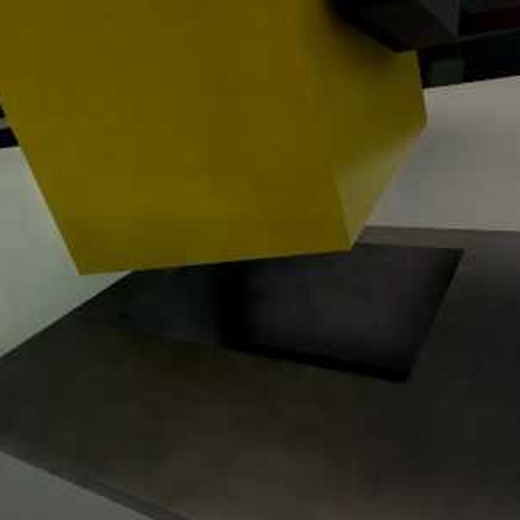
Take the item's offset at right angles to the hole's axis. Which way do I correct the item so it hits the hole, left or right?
right

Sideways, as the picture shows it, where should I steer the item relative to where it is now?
Further right

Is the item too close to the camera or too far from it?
Too far

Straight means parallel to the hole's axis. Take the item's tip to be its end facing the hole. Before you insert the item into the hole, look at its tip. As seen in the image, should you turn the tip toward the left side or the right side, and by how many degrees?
The left side, 13 degrees
